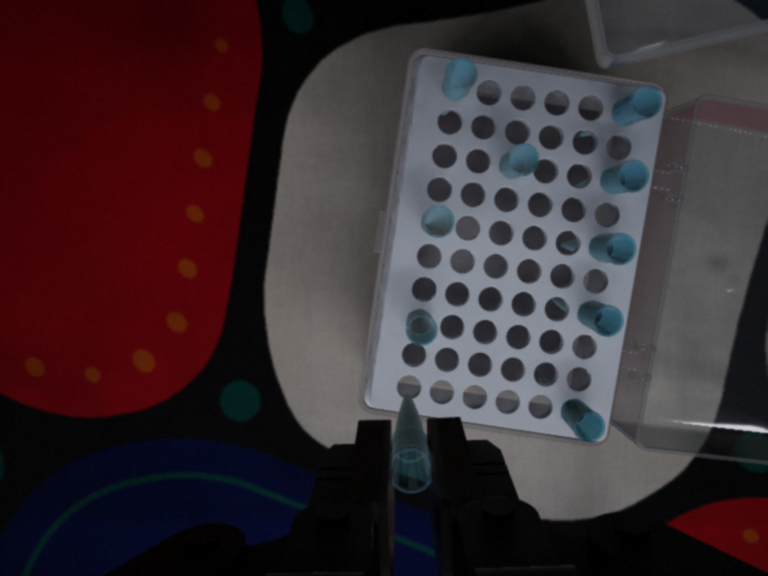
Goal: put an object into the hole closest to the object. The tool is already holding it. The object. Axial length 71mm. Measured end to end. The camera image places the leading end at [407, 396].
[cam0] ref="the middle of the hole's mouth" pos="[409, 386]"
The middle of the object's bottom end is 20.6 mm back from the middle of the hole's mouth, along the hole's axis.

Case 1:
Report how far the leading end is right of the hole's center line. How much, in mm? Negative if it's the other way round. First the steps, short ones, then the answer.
Leading end at [407, 396], hole at [409, 386]
Gap along the axis ≈ 20.6 mm
Pushed straight in, it lands at [405, 381]
Its miss has a component of 3.4 px left
Scale that way ≈ 3.15 px/mm
Offset = 3.4 / 3.15 = 1.1 mm
Answer: -1.1

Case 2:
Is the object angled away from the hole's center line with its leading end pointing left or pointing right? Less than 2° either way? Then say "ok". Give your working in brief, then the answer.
Leading end at [407, 396]
50 mm back along its center line: [409, 441]
If it were straight, that would be at [413, 445]
The difference has a component of 3.3 px left
At about 4.48 px/mm, that's 3.3 / 4.48 = 0.7 mm
Its tail end leans asin(0.7 / 50) = 1° that way, so its leading end points right
Answer: ok

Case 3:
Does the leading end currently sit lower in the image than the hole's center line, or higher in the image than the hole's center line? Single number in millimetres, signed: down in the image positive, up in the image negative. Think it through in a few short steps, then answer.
Leading end at [407, 396], hole at [409, 386]
Gap along the axis ≈ 20.6 mm
Pushed straight in, it lands at [405, 381]
Its miss has a component of 5.2 px up in the image
Scale that way ≈ 3.11 px/mm
Offset = 5.2 / 3.11 = 1.7 mm
Answer: -1.7

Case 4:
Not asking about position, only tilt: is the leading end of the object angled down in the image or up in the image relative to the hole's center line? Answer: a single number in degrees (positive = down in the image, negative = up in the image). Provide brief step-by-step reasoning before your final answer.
Leading end at [407, 396]
50 mm back along its center line: [409, 441]
If it were straight, that would be at [413, 445]
The difference has a component of 4.0 px up in the image
At about 4.4 px/mm, that's 4.0 / 4.4 = 0.9 mm
Its tail end leans asin(0.9 / 50) = 1° that way, so its leading end points down in the image
Answer: 1

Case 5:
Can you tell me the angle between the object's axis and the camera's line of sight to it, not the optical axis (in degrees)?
12°

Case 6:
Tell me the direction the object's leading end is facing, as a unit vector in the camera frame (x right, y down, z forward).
[0.02, -0.06, 1.00]

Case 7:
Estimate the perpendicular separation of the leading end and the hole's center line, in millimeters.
2.0 mm
